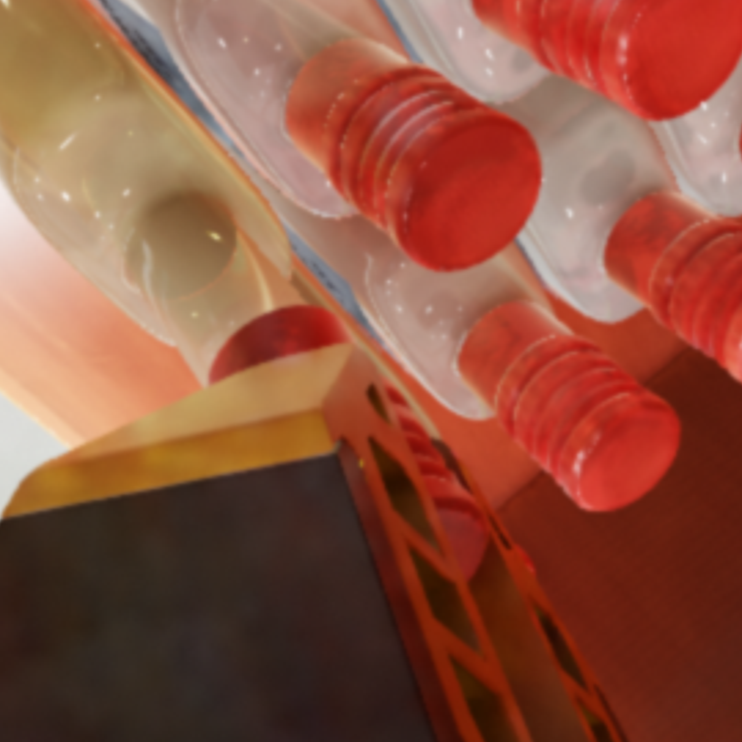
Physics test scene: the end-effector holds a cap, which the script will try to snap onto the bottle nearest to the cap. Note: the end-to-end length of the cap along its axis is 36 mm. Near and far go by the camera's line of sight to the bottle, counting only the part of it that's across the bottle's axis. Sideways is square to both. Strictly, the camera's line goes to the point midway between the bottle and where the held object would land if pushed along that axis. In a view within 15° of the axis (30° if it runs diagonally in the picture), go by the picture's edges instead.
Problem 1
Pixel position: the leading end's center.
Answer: (279, 364)

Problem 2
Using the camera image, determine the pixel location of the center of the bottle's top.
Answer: (259, 350)

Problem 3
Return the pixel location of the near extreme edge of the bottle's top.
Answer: (226, 307)

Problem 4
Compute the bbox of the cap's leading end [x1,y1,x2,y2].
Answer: [206, 302, 349, 423]

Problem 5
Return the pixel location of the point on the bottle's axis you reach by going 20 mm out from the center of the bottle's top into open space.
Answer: (324, 435)

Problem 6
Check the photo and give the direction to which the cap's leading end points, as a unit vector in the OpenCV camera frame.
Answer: [-0.35, -0.56, 0.75]

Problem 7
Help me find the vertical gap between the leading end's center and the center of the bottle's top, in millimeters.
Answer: 4 mm

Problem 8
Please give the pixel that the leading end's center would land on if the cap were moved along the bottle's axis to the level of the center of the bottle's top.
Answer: (267, 349)

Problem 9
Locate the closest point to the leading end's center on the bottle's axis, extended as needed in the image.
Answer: (271, 365)

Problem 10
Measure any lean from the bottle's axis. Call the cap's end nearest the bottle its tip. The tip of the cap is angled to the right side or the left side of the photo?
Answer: It is angled to the right side.

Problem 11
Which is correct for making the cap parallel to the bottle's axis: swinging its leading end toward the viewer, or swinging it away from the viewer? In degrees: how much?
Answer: away, 5°

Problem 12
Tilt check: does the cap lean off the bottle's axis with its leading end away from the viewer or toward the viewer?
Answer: toward
